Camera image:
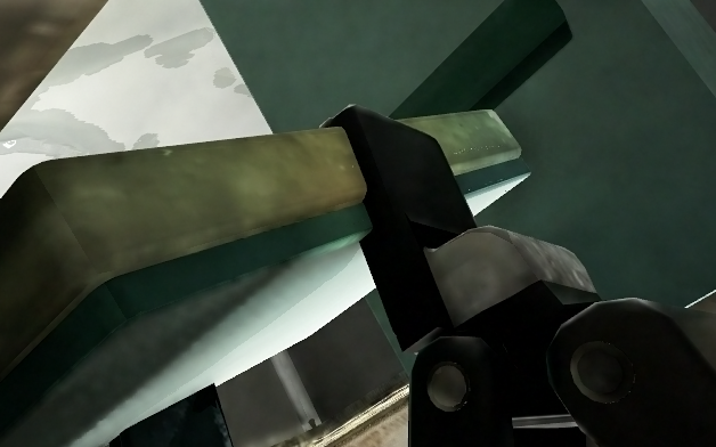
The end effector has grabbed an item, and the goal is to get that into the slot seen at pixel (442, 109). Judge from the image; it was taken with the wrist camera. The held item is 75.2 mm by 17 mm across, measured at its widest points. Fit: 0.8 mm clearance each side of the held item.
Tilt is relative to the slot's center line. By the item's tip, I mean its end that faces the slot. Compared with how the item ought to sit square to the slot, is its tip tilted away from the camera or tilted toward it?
Away from the camera
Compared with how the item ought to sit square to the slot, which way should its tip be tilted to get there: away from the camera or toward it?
Toward it
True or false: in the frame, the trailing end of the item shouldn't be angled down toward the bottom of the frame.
True
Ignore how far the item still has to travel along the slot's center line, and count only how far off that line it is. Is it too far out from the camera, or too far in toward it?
Too far out from the camera, 2.3 mm.
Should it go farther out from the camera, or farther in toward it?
Farther in toward the camera, 2.3 mm.
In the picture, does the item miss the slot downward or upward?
It misses downward in the picture.
